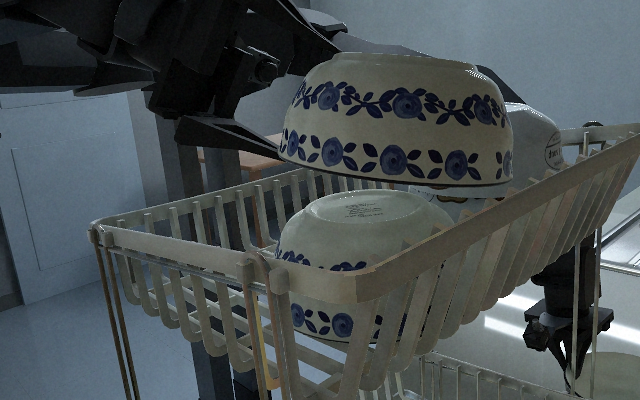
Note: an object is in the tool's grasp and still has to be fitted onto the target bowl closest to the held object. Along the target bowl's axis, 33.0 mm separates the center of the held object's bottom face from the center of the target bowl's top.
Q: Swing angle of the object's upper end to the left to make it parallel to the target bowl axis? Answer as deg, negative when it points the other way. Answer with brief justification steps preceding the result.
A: Leading end at [392, 164]
50 mm back along its center line: [400, 88]
If it were straight, that would be at [388, 88]
The difference has a component of 12.4 px to the right
At about 1.55 px/mm, that's 12.4 / 1.55 = 8.0 mm
Its upper end leans asin(8.0 / 50) = 9° that way, so its leading end points to the left
Final answer: +9
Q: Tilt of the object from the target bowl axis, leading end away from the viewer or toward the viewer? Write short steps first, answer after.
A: If it were straight, the object would be seen about 78° from end-on
It's seen about 82° from end-on
Its upper end leans 82 - 78 = 4° away from the viewer, so its leading end points toward the viewer
Final answer: Toward
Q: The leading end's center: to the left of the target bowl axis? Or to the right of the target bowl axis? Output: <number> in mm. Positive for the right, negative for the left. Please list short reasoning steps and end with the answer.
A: Leading end at [392, 164], target bowl at [365, 204]
Gap along the axis ≈ 33.0 mm
Pushed straight on, it lands at [394, 211]
Its miss has a component of 28.4 px to the right
Scale that way ≈ 1.42 px/mm
Offset = 28.4 / 1.42 = 20.0 mm
Final answer: +20.0
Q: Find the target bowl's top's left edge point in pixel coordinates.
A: [303, 208]
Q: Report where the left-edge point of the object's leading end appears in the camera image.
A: [279, 153]
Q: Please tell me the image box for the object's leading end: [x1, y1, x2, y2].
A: [277, 147, 511, 188]
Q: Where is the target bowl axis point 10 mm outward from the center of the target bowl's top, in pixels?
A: [364, 191]
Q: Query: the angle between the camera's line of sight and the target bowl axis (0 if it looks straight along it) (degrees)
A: 74 degrees
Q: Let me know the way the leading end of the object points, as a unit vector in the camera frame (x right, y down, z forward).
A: [-0.09, 0.97, 0.21]
